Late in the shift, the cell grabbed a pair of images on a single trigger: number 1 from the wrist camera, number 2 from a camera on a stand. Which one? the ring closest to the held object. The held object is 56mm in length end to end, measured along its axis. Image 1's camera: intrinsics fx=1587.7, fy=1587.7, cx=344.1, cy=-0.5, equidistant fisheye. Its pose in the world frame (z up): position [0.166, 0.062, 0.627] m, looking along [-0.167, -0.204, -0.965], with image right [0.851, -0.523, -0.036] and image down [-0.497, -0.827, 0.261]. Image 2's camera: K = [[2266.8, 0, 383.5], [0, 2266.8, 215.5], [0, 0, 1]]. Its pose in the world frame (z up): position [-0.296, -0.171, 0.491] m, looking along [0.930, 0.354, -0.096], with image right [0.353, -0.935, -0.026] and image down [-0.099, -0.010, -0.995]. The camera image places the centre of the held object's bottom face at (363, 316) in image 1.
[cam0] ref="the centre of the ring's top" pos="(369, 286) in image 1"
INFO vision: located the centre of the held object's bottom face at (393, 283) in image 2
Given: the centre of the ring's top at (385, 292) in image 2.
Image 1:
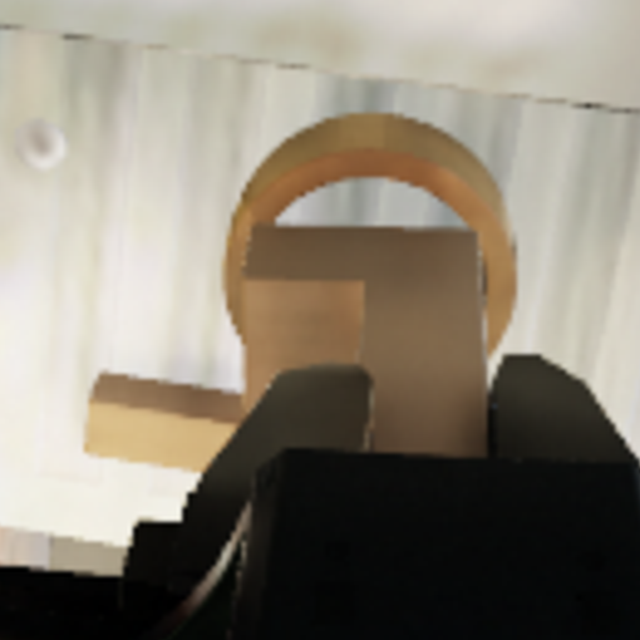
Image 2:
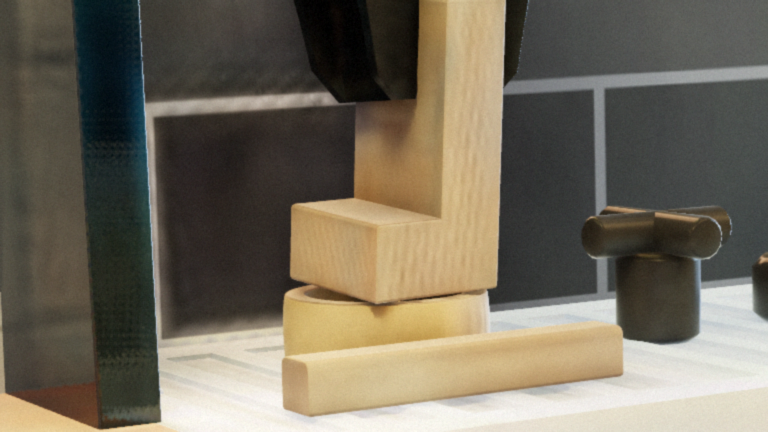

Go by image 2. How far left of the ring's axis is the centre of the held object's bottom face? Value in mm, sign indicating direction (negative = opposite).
-1.5
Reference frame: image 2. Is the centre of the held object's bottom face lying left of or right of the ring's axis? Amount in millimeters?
1.5 mm right
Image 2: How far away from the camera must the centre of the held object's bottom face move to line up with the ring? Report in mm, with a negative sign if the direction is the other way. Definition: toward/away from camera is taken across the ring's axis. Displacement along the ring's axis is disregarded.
3.2
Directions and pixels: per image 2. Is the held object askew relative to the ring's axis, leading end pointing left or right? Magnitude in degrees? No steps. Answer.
3 deg left
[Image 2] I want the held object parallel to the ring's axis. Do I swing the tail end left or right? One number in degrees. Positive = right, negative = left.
-3
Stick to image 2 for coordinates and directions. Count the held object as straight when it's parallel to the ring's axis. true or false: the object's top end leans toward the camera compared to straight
true
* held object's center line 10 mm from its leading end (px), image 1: (360, 356)
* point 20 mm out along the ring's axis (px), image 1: (366, 356)
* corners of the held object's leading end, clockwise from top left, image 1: (251, 220), (478, 226), (469, 404), (255, 398)
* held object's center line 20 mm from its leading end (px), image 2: (395, 181)
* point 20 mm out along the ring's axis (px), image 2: (383, 190)
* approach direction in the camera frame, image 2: [0.03, 1.00, 0.10]
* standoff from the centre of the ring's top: 2.2 mm
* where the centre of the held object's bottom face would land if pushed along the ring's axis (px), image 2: (393, 294)
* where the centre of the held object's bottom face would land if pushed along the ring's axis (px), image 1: (363, 309)
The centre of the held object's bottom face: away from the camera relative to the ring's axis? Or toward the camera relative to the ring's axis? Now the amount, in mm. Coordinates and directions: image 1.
3.4 mm away
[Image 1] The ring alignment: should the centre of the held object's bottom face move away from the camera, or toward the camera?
toward
